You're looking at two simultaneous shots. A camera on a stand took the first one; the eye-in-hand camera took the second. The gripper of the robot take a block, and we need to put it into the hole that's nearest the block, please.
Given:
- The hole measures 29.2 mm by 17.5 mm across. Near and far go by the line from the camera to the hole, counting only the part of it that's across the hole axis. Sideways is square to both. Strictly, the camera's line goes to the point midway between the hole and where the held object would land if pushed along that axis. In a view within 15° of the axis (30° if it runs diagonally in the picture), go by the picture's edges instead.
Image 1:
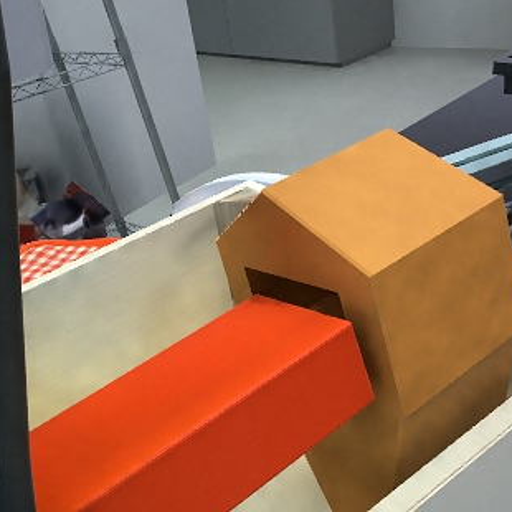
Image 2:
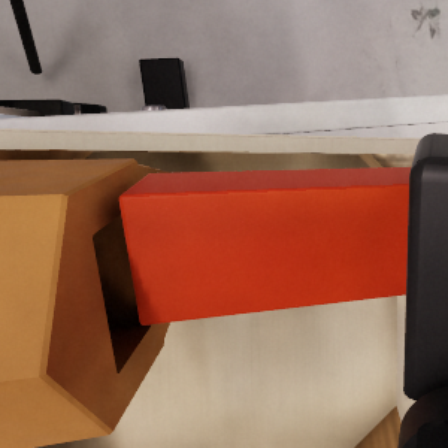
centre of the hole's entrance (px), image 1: (297, 317)
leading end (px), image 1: (312, 341)
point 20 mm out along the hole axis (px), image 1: (217, 366)
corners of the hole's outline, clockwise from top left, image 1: (243, 266), (338, 292), (360, 377), (265, 336)
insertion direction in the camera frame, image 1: [0.82, -0.39, 0.42]
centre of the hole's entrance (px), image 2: (125, 286)
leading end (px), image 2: (143, 246)
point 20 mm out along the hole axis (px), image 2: (233, 276)
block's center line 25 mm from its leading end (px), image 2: (275, 237)
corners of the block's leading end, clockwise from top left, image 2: (116, 195), (147, 172), (164, 286), (139, 327)
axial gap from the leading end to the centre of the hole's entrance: 3.6 mm
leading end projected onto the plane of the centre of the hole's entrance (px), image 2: (123, 248)
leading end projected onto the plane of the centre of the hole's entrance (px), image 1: (325, 332)

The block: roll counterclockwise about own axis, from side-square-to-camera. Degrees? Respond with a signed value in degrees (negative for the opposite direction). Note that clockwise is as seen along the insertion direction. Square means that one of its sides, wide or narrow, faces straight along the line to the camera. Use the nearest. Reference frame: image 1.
-33

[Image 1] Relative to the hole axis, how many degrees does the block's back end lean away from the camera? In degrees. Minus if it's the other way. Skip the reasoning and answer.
1

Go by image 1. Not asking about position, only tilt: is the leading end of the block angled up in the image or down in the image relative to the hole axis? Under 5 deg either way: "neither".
neither

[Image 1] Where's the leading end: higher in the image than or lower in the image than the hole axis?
lower

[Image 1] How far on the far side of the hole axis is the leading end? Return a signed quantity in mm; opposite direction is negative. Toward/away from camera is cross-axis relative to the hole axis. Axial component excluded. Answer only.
-5.8

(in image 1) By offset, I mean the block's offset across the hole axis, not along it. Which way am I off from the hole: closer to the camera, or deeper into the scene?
Closer to the camera.

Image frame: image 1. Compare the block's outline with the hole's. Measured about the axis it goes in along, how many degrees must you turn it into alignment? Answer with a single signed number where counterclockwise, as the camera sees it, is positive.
-2 degrees

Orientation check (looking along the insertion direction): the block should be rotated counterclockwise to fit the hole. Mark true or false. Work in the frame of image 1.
False

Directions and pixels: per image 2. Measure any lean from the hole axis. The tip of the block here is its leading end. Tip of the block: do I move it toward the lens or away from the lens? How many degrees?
Away from the lens, 2°

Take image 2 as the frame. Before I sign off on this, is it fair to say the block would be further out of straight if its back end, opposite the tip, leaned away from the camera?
Yes
